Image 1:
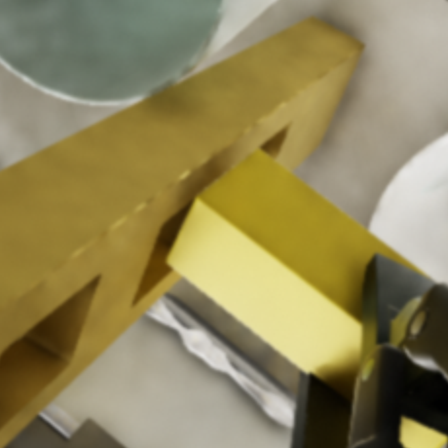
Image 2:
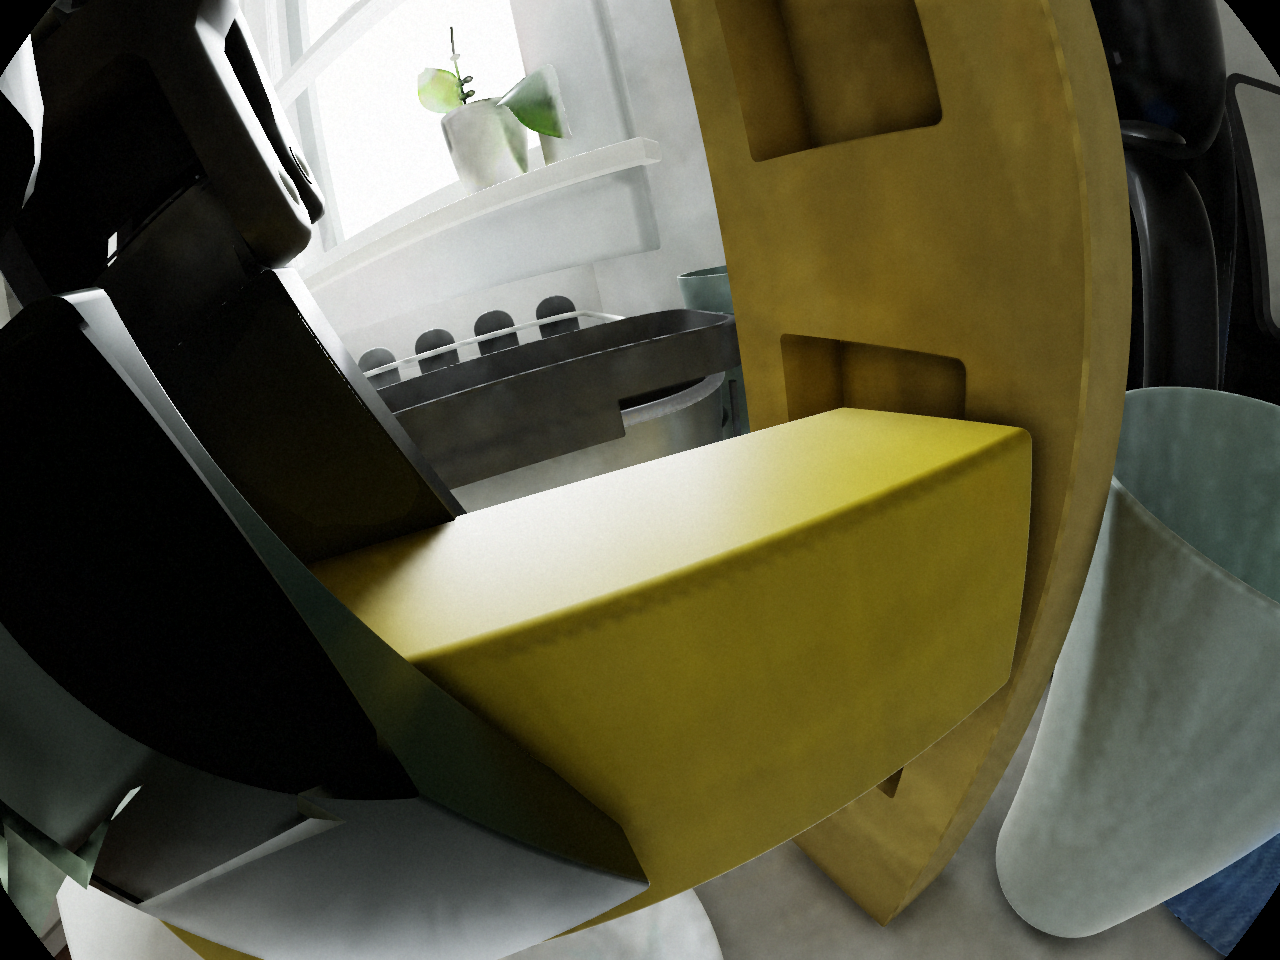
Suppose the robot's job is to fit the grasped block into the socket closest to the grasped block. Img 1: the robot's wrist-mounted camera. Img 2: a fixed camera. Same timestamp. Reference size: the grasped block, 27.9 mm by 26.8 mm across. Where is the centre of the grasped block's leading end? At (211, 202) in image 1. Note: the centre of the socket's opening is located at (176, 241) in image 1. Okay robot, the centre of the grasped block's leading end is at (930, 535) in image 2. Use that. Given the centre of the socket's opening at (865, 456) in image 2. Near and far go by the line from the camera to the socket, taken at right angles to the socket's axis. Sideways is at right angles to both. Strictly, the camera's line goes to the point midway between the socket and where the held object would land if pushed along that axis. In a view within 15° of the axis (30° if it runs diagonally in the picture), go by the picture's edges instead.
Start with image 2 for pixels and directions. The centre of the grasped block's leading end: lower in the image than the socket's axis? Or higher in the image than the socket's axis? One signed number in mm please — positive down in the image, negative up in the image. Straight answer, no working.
12.4

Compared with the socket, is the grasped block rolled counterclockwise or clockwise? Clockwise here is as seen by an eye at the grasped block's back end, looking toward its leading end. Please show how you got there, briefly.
Across its leading end, its midline runs from (926, 413) to (927, 638)
Matched to the socket, that would run from (942, 416) to (914, 630)
So it's rolled about 9° counterclockwise
Final answer: Counterclockwise

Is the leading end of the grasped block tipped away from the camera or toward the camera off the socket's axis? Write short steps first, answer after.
If it were straight, the grasped block would be seen about 43° from end-on
It's seen about 45° from end-on
Its back end leans 45 - 43 = 2° away from the camera, so its leading end points toward the camera
Final answer: Toward

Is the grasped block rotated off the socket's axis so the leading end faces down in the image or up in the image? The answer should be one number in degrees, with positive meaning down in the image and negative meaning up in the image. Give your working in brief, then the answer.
Leading end at (930, 535)
30 mm back along its center line: (698, 646)
If it were straight, that would be at (721, 683)
The difference has a component of 42.0 px up in the image
At about 11.47 px/mm, that's 42.0 / 11.47 = 3.7 mm
Its back end leans asin(3.7 / 30) = 7° that way, so its leading end points down in the image
Final answer: 7

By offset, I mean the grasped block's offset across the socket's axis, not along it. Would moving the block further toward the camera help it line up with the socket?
No

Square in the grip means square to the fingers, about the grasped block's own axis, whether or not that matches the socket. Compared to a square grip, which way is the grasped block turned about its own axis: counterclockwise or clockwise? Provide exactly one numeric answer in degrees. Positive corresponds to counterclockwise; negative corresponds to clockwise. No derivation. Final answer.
14

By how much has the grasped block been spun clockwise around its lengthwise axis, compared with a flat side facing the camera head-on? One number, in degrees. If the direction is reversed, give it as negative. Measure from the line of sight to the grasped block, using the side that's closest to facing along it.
36
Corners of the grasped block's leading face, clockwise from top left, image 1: (195, 194), (258, 145), (225, 209), (163, 262)
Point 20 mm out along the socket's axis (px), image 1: (241, 279)
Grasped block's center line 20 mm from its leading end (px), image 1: (272, 249)
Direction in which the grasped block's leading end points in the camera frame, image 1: [-0.80, -0.59, 0.11]
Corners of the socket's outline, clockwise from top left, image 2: (779, 332), (966, 359), (945, 593), (795, 518)
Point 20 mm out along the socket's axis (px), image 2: (747, 519)
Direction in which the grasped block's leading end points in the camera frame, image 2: [0.92, -0.27, 0.29]
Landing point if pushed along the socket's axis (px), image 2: (946, 523)
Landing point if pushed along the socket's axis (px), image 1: (200, 196)
